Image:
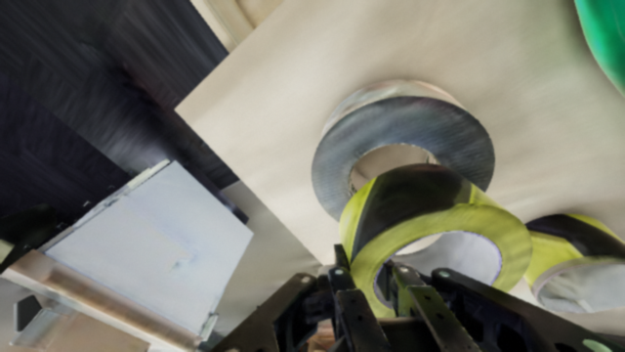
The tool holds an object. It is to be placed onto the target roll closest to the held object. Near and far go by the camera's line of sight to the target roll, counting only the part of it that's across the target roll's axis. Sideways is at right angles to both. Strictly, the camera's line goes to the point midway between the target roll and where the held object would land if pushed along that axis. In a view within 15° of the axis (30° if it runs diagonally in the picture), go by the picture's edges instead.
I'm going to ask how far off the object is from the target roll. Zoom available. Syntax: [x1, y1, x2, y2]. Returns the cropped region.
[250, 0, 560, 310]
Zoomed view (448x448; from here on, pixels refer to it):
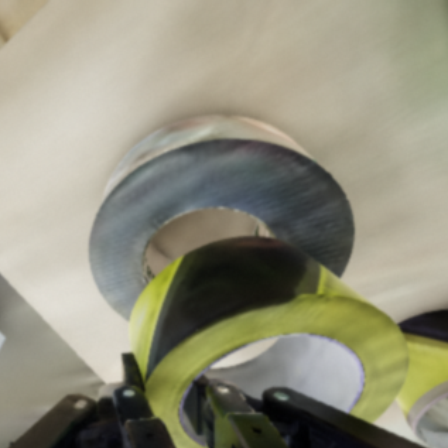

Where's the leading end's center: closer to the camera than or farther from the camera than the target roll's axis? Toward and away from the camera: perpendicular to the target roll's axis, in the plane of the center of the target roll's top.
Farther

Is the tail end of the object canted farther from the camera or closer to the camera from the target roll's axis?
Closer

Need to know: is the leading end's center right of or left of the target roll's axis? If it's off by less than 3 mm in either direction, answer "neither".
Right

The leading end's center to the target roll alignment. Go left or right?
Left

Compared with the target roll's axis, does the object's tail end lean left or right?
Right

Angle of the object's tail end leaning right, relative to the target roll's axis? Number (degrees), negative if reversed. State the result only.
13
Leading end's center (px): (225, 323)
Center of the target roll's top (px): (205, 265)
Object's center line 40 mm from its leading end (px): (259, 381)
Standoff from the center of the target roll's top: 15.2 mm
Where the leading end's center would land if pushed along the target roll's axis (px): (221, 304)
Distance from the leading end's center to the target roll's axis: 32.7 mm
